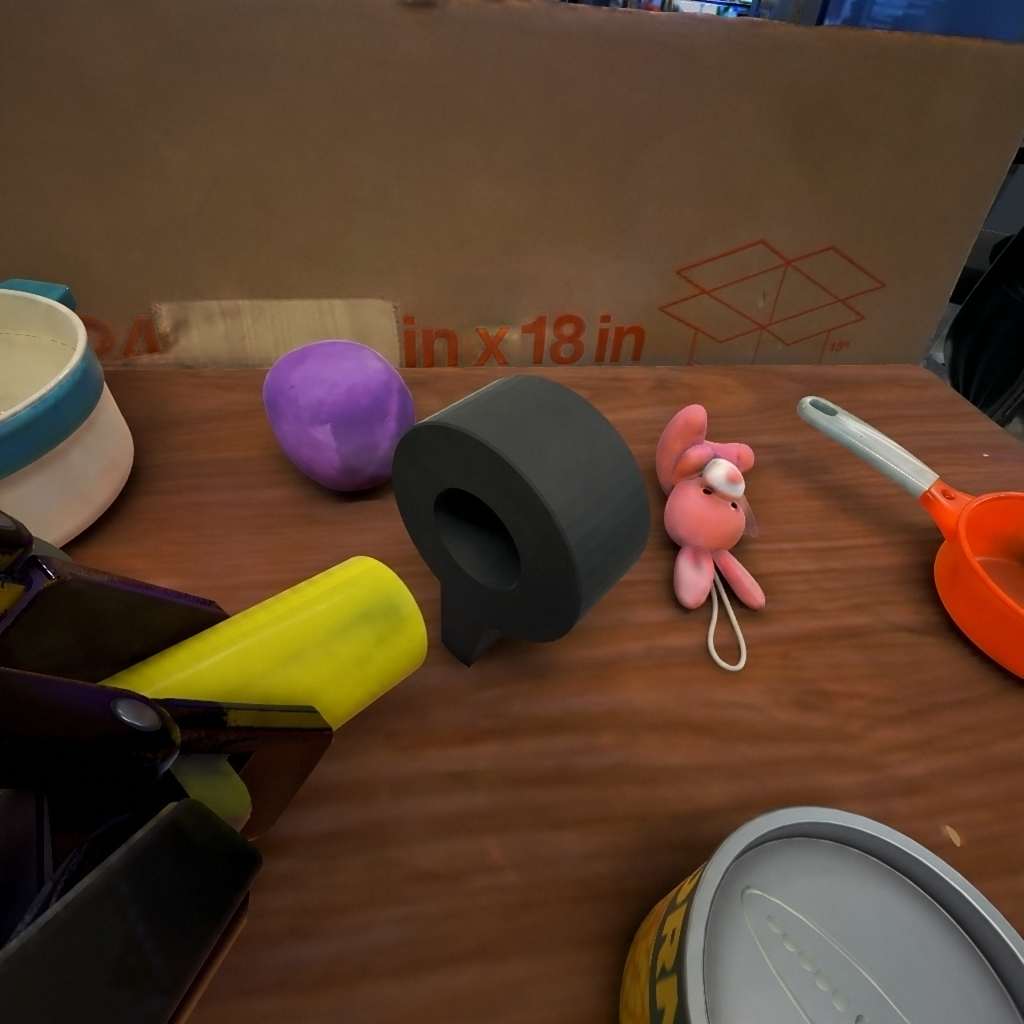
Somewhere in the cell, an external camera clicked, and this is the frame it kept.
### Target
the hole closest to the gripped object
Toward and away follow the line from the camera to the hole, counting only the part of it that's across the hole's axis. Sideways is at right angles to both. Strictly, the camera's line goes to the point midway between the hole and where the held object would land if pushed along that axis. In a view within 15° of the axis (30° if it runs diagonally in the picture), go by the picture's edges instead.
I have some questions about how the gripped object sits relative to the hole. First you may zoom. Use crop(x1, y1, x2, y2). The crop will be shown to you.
crop(150, 340, 620, 810)
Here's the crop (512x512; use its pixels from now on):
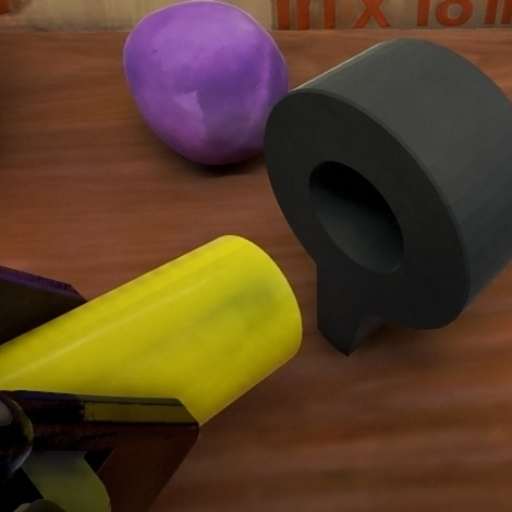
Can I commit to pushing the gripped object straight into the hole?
Not yet. Tilt the gripped object's back end 6° toward the bottom of the picture and 12° away from the viewer, pivoting on its leading end. Shift the gripped object 1 mm toward the top of the picture and 2 mm toward the viewer. Then slide it straight in.
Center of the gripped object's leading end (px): (253, 298)
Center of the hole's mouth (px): (354, 218)
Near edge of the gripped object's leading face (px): (285, 276)
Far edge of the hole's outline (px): (330, 237)
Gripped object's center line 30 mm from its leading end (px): (122, 377)
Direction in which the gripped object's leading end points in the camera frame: [0.61, -0.34, 0.72]
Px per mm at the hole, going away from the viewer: 2.1
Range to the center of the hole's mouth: 14.6 cm
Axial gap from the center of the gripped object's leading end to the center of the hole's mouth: 30 mm
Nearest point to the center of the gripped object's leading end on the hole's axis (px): (254, 294)
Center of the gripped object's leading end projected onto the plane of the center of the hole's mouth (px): (352, 222)
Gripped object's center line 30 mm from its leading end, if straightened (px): (125, 396)
